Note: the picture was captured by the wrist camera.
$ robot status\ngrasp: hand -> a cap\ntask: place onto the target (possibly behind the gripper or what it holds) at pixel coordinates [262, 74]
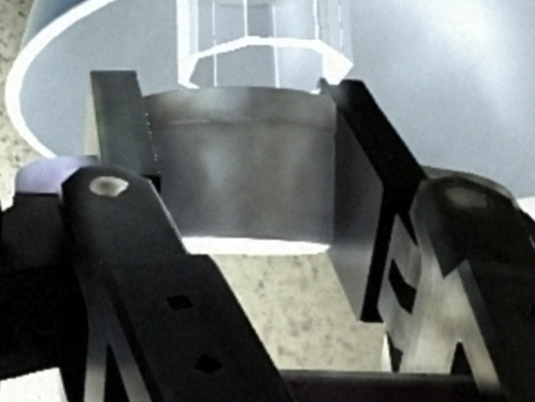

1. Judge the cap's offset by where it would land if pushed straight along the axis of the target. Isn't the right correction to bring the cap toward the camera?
Yes

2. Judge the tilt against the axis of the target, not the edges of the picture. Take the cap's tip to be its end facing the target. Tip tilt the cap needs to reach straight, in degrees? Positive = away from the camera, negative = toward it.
+10°

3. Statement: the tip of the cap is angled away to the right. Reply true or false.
true

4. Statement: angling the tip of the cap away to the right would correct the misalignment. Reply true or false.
false

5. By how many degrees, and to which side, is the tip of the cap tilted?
2° to the right

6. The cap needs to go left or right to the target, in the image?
Right

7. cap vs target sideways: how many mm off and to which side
5.0 mm, left
